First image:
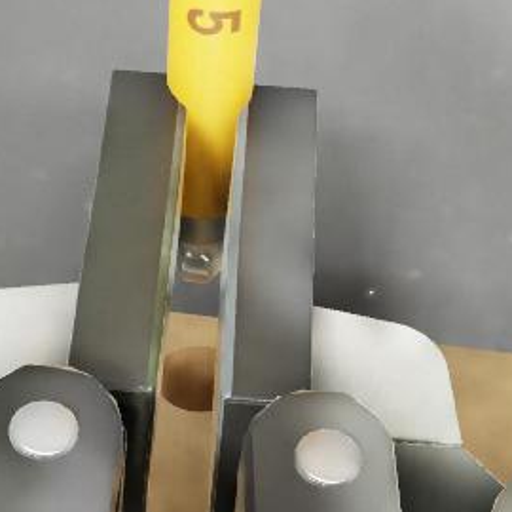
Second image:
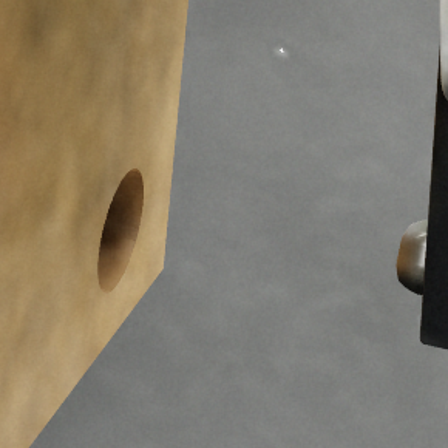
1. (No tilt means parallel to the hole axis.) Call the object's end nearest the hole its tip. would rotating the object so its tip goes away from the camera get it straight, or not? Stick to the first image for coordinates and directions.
no
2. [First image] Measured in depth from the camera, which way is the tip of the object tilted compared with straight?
Away from the camera
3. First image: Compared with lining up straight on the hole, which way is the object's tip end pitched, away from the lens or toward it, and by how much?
Away from the lens, 3°
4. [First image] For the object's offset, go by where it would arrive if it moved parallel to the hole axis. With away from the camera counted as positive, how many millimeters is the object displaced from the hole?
-4 mm
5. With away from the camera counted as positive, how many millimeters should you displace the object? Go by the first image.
4 mm
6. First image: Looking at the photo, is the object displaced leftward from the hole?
Yes
